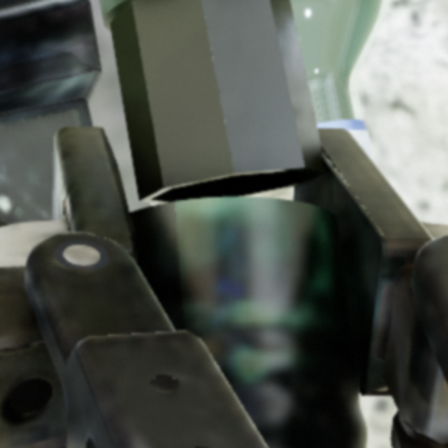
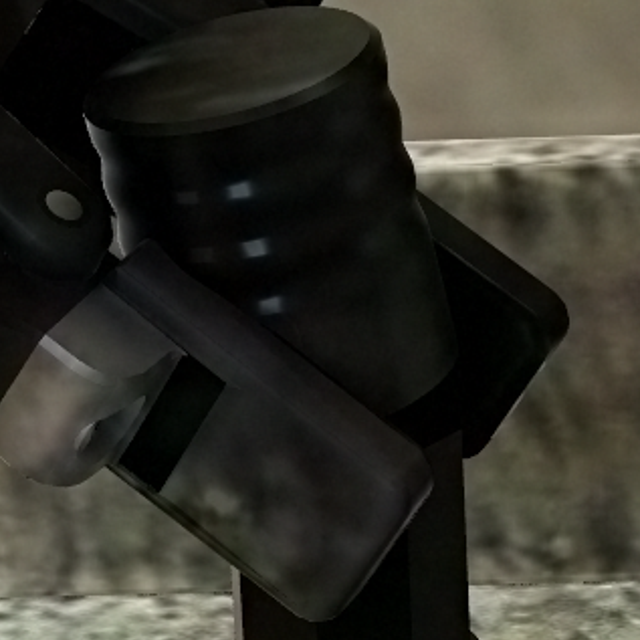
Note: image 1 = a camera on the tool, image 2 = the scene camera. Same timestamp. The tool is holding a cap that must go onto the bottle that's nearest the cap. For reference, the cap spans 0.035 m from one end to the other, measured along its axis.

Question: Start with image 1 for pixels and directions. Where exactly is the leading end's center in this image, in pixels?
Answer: [219, 229]
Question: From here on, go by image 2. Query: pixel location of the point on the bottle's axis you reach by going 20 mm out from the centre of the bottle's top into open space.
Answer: [331, 239]
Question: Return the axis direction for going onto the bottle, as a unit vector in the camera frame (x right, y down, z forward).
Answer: [0.04, 0.94, 0.34]
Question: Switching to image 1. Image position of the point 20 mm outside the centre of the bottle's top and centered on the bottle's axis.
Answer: [259, 336]
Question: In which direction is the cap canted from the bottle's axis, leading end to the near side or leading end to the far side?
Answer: far side
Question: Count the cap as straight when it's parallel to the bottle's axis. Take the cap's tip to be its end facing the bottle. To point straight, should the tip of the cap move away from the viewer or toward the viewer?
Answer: toward
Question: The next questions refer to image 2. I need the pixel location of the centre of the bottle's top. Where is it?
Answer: [340, 422]
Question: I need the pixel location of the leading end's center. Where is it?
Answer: [312, 379]
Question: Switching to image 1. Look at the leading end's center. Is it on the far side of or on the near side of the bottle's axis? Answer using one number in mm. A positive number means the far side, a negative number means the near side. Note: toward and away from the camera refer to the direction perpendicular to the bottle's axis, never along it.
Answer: -2.1
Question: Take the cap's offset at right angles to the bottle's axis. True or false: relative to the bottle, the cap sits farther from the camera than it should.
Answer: False
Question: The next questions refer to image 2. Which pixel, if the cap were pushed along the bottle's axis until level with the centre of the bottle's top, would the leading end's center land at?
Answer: [315, 431]
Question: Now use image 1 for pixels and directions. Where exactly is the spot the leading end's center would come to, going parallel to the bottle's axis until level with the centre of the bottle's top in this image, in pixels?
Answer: [212, 188]
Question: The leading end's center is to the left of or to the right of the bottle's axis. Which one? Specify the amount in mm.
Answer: 2.6 mm left
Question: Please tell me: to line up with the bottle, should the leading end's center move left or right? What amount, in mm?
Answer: 2.6 mm right
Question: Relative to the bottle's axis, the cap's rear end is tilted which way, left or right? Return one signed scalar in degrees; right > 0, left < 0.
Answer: -5
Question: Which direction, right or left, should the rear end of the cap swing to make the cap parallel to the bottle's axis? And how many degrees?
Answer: 5° right
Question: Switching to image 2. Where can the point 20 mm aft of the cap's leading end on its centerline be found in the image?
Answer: [266, 202]
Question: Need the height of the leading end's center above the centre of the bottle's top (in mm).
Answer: 5.7
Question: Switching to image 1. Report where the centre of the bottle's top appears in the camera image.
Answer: [231, 187]
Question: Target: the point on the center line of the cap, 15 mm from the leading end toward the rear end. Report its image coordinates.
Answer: [229, 342]
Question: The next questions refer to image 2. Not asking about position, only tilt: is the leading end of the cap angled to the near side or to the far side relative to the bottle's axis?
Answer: far side
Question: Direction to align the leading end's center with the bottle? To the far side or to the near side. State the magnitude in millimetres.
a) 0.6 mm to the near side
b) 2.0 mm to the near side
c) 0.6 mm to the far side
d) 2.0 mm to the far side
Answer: d
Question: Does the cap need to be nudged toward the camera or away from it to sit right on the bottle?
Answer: Away from it
